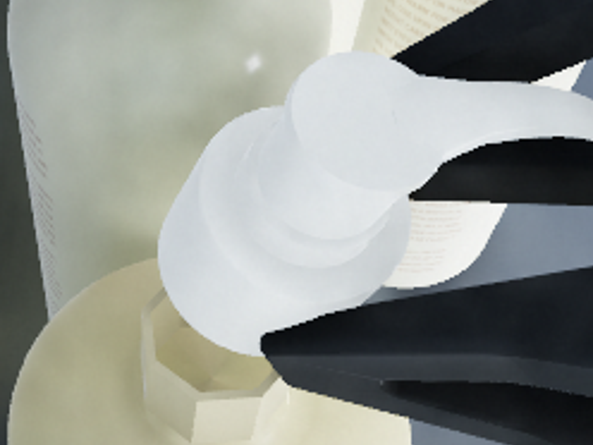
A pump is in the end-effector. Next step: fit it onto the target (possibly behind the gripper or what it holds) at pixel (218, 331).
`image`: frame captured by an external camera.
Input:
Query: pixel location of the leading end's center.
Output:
[255, 261]
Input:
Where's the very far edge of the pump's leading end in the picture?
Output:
[272, 177]
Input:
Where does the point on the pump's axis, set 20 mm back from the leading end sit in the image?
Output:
[304, 200]
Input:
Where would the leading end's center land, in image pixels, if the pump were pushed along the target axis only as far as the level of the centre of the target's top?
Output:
[251, 284]
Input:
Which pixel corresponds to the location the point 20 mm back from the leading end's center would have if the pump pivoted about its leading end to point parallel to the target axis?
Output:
[272, 177]
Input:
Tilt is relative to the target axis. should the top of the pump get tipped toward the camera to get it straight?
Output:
no
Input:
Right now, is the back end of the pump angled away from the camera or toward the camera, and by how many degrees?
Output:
Toward the camera, 7 degrees
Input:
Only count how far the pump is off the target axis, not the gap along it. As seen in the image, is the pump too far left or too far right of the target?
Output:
Too far right
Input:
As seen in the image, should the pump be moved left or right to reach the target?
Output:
Left
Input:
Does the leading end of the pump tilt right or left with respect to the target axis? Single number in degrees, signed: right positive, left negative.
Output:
-13
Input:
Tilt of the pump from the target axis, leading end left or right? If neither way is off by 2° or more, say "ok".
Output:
Left
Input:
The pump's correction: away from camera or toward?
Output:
Toward the camera.
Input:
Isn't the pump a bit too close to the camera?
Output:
No
